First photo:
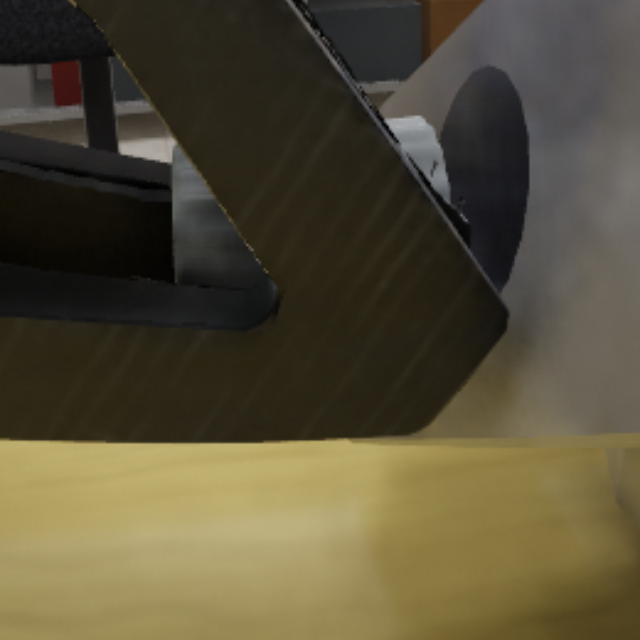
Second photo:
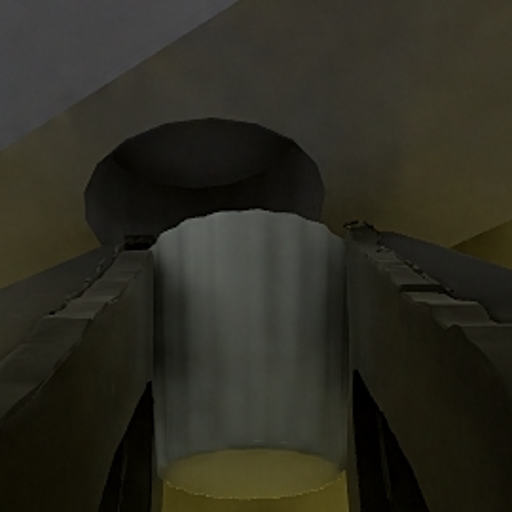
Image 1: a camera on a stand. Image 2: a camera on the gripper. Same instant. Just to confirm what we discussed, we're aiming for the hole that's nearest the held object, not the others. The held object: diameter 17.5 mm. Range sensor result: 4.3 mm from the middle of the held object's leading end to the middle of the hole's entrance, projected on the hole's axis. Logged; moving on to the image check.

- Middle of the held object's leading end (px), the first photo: (429, 231)
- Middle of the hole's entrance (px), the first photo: (473, 194)
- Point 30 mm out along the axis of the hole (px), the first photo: (93, 153)
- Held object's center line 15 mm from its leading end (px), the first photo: (232, 239)
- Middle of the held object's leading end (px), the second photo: (248, 258)
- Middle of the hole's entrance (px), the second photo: (205, 206)
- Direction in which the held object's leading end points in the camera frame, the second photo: [-0.01, -0.91, 0.42]
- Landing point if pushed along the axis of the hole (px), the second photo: (244, 219)
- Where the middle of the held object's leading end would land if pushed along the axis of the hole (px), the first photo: (480, 235)

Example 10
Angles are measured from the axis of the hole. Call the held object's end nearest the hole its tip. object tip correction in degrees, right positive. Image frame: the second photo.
-4

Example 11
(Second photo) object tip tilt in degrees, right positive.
4

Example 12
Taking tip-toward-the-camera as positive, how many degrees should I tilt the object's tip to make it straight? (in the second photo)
-10 degrees

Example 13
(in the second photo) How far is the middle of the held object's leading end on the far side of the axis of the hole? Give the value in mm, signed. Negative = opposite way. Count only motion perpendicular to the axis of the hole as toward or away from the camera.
2

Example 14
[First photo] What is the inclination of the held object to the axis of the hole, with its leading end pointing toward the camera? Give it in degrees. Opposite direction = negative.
7

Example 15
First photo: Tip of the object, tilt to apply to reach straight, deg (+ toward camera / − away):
-7°
